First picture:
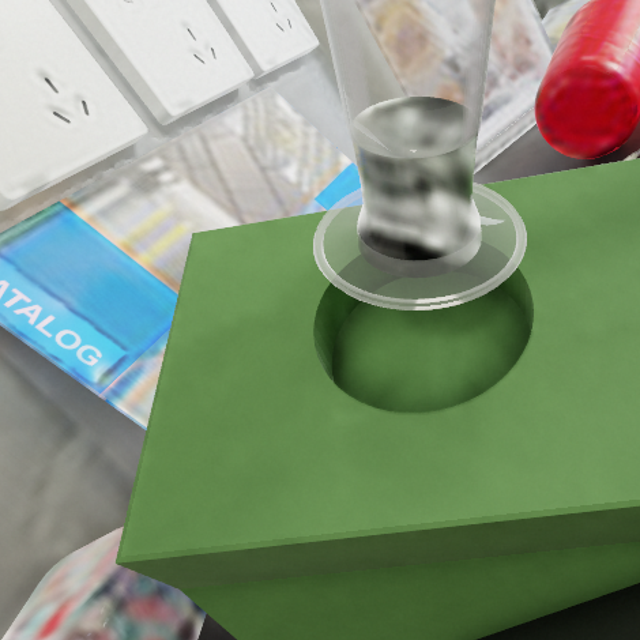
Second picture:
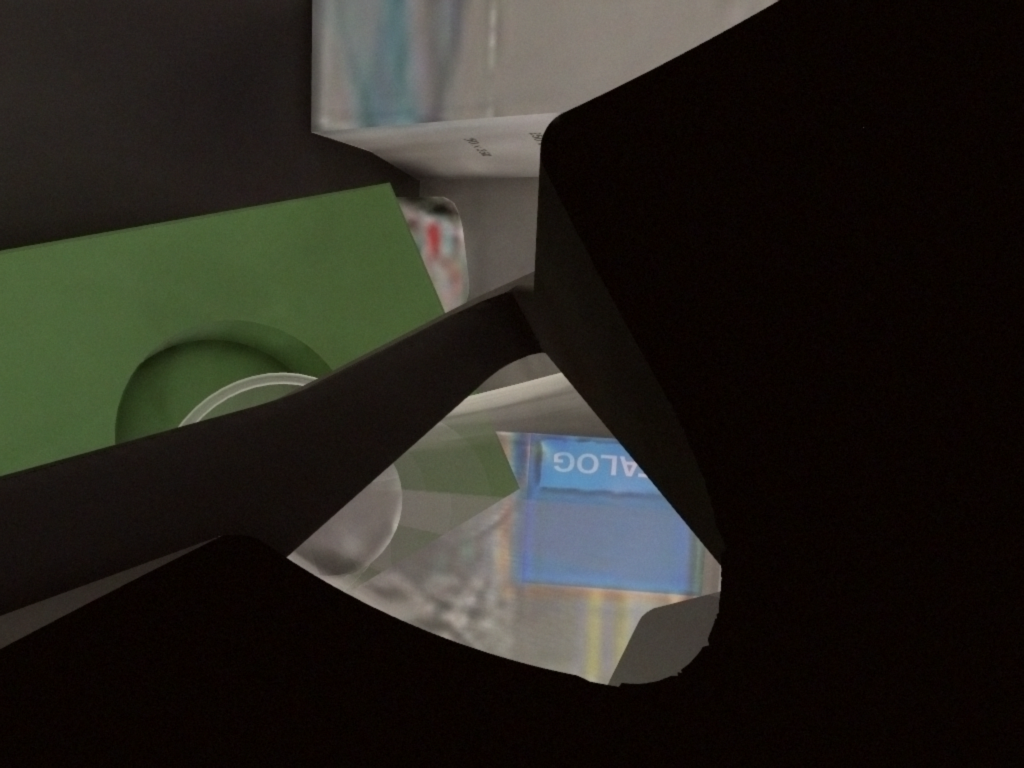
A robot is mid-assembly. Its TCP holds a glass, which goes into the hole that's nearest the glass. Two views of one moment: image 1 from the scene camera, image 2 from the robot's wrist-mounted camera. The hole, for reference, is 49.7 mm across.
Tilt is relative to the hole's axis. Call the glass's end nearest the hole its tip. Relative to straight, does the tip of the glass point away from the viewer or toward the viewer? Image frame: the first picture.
toward
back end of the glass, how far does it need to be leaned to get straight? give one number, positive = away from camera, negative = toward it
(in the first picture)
-7.3°
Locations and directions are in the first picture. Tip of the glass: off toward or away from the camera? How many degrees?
Toward, 7.3°
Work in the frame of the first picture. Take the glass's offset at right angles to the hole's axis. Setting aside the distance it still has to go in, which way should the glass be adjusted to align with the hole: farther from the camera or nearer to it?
Nearer
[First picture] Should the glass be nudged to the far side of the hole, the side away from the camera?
No
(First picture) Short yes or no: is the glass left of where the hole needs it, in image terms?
No
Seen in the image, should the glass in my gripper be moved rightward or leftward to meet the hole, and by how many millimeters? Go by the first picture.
Leftward, 3.6 mm
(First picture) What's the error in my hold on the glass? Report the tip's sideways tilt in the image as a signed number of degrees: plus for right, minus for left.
-8.0°
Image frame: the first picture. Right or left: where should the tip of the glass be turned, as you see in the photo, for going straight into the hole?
right
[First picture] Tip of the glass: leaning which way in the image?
Left
